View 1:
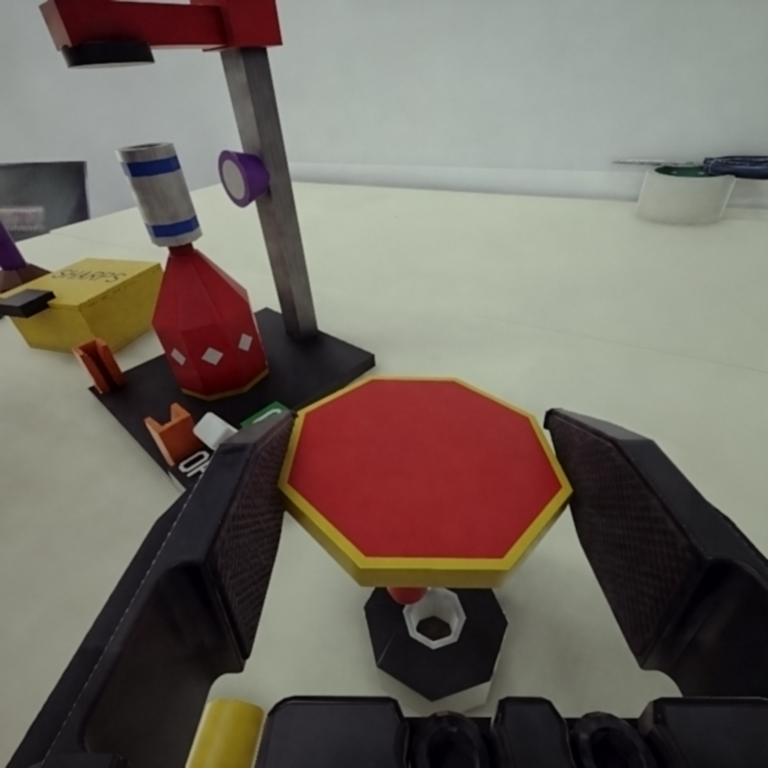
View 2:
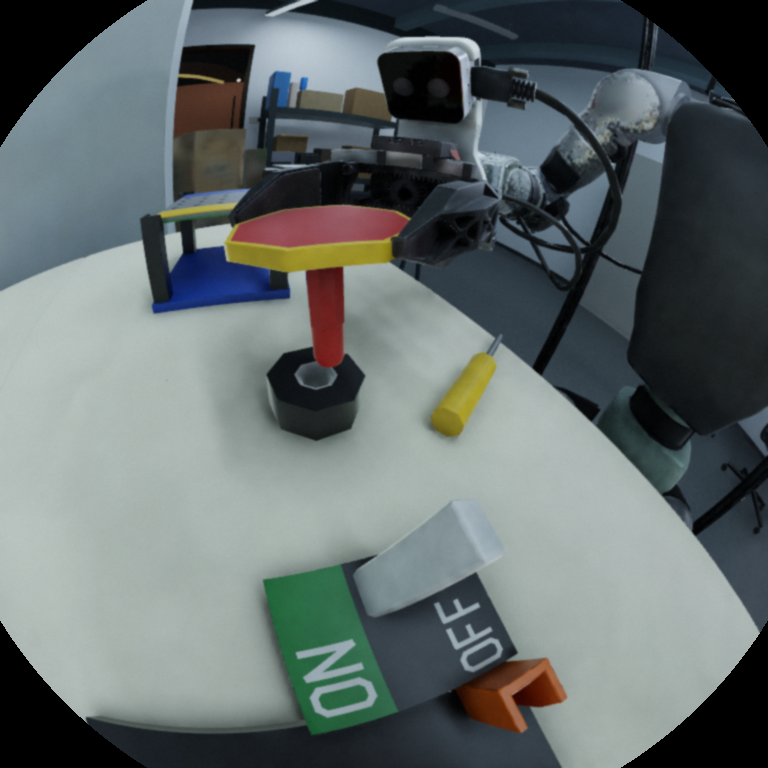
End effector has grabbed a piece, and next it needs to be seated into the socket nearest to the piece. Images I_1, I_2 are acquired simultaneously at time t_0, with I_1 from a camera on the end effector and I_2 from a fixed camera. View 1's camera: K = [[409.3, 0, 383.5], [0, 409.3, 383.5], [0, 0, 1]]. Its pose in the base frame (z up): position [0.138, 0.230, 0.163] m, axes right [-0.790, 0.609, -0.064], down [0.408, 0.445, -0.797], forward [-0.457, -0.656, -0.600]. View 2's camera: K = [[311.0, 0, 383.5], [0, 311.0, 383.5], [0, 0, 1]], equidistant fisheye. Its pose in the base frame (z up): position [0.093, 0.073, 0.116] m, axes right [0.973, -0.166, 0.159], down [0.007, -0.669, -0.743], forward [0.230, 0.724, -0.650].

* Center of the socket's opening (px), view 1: (434, 614)
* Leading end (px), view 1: (406, 588)
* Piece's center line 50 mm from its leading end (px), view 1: (418, 473)
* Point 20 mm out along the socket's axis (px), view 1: (434, 583)
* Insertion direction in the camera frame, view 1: [0.06, 0.80, 0.60]
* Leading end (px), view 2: (329, 360)
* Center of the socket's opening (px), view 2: (315, 374)
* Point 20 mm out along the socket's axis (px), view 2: (317, 339)
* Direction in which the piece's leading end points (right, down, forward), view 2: [-0.05, 0.74, 0.67]
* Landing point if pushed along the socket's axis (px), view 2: (328, 384)
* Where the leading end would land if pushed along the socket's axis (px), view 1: (408, 608)
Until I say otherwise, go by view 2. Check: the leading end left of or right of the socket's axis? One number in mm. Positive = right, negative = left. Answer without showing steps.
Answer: 5.9
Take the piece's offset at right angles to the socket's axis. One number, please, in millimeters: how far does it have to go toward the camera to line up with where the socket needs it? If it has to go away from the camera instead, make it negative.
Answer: -6.4 mm
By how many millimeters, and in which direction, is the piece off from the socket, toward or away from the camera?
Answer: 6.4 mm toward the camera
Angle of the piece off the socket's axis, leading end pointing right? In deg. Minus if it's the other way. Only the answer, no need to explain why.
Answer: 6.4
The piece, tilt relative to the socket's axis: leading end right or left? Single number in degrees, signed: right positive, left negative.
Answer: 6.4
